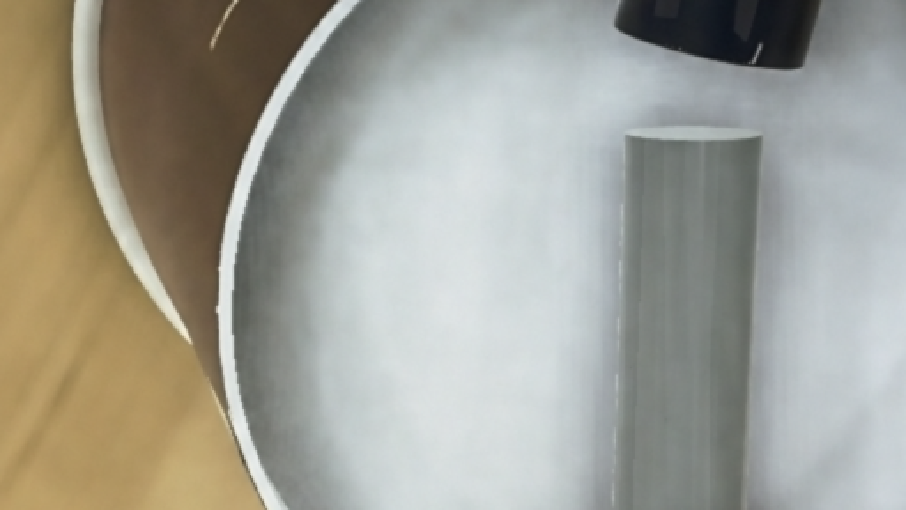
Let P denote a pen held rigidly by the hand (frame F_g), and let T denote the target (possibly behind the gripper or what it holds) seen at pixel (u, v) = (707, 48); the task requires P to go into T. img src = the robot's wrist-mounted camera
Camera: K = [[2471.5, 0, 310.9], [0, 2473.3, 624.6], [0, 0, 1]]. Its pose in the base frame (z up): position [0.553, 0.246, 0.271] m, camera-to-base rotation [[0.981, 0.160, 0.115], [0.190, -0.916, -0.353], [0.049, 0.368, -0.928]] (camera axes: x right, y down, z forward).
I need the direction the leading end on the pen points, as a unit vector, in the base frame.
[-0.19, 0.98, -0.08]

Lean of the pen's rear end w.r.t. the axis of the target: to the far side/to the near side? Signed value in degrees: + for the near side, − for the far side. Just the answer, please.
+2

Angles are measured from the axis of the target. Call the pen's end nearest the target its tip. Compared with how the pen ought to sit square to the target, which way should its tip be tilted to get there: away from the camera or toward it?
Toward it

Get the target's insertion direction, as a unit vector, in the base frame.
[0.00, 1.00, 0.00]

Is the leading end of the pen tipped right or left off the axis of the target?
Left

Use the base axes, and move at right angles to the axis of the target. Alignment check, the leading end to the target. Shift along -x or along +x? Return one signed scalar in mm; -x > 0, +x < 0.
+0.8

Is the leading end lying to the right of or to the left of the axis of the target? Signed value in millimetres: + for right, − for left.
+0.4

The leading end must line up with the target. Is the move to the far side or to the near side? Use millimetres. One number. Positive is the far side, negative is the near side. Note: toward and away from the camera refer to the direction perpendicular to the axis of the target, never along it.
-1.9

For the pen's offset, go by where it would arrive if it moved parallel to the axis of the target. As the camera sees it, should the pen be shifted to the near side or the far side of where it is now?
the near side
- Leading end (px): (693, 133)
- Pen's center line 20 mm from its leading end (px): (681, 435)
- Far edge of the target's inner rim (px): (709, 40)
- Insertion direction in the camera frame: [0.19, -0.92, -0.35]
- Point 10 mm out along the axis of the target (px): (669, 203)
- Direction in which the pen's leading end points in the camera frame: [-0.01, -0.96, -0.29]
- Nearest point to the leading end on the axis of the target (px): (686, 135)
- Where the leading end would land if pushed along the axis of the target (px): (714, 46)
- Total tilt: 12 deg
